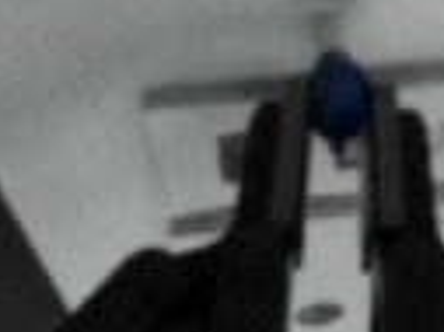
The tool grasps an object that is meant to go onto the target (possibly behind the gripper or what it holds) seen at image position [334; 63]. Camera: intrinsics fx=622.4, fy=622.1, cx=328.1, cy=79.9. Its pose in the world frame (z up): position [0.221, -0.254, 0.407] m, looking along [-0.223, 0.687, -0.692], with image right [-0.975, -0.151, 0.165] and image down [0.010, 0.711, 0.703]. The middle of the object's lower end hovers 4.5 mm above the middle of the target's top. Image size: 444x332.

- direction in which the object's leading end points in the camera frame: [0.04, -0.76, 0.65]
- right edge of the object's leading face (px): (367, 74)

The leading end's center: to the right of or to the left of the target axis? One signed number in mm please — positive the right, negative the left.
0
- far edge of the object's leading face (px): (343, 95)
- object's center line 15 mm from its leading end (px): (336, 125)

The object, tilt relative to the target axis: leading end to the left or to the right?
right

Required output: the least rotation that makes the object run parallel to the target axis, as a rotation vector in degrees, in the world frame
[6, -11, 0]
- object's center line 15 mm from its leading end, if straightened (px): (350, 122)

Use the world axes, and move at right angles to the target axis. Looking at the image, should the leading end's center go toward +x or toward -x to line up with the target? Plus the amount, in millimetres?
0 mm

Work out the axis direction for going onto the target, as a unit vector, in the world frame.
[0.00, 0.00, -1.00]
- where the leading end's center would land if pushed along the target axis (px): (335, 64)
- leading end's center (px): (338, 76)

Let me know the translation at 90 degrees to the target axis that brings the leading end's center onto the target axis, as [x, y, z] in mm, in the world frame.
[0.4, -0.3, 0.0]
